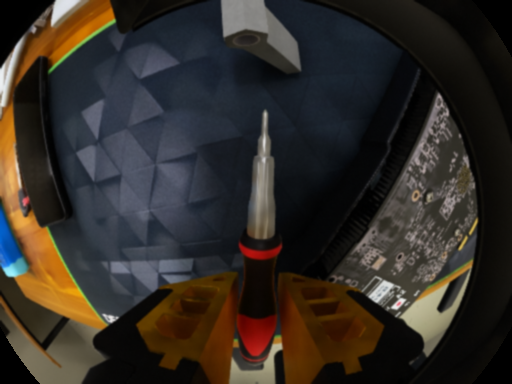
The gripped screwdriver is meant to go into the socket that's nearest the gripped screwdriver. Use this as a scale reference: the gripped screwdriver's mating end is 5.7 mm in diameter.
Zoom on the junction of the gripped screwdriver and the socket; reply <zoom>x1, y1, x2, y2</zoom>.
<zoom>140, 0, 380, 240</zoom>
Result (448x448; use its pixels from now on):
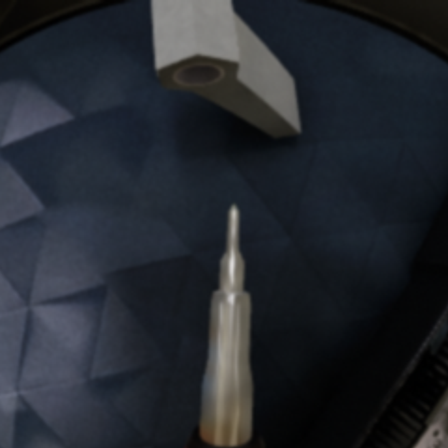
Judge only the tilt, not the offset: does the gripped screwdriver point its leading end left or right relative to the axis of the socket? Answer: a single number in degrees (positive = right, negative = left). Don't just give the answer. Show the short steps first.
Leading end at (234, 203)
30 mm back along its center line: (227, 375)
If it were straight, that would be at (247, 373)
The difference has a component of 20.1 px left
At about 5.55 px/mm, that's 20.1 / 5.55 = 3.6 mm
Its rear end leans asin(3.6 / 30) = 7° that way, so its leading end points right
Answer: 7
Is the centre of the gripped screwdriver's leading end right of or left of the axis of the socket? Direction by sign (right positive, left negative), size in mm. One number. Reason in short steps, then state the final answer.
Leading end at (234, 203), socket at (198, 75)
Gap along the axis ≈ 25.9 mm
Pushed straight in, it lands at (220, 68)
Its miss has a component of 22.0 px right
Scale that way ≈ 5.65 px/mm
Offset = 22.0 / 5.65 = 3.9 mm
Answer: 3.9
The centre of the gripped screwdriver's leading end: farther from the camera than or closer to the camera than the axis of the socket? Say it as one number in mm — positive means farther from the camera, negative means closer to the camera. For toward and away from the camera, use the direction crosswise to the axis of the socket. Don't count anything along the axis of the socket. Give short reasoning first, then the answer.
Leading end at (234, 203), socket at (198, 75)
Gap along the axis ≈ 25.9 mm
Pushed straight in, it lands at (220, 68)
Its miss has a component of 4.5 px closer to the camera
Scale that way ≈ 2.37 px/mm
Offset = 4.5 / 2.37 = 1.9 mm
Answer: -1.9
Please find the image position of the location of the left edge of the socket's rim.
(176, 77)
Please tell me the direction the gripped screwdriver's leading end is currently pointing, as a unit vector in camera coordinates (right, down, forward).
[0.03, -0.96, -0.27]
